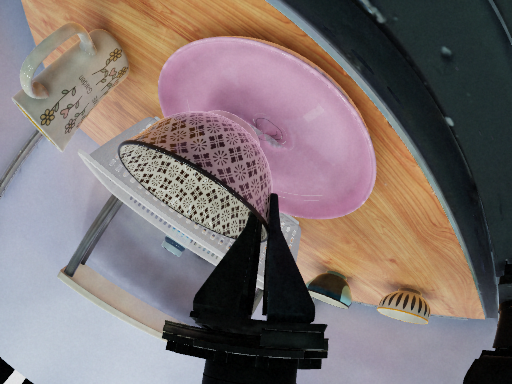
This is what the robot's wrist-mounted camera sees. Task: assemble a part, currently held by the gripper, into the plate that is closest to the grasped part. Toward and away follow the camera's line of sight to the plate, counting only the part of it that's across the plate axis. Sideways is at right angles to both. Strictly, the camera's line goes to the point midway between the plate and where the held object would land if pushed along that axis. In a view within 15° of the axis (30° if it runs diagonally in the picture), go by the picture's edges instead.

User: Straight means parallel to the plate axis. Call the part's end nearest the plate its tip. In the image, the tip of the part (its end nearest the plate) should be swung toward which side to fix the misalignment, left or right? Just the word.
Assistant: right
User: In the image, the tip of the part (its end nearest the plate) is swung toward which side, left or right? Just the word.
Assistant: left
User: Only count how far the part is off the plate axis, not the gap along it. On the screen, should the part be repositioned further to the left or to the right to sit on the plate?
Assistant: It should be repositioned further to the right.
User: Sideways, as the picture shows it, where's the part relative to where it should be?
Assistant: Too far left
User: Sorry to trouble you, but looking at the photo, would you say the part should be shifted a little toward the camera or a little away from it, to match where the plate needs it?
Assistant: away
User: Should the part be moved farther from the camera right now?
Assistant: Yes
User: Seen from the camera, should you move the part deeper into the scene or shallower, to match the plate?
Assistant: Deeper
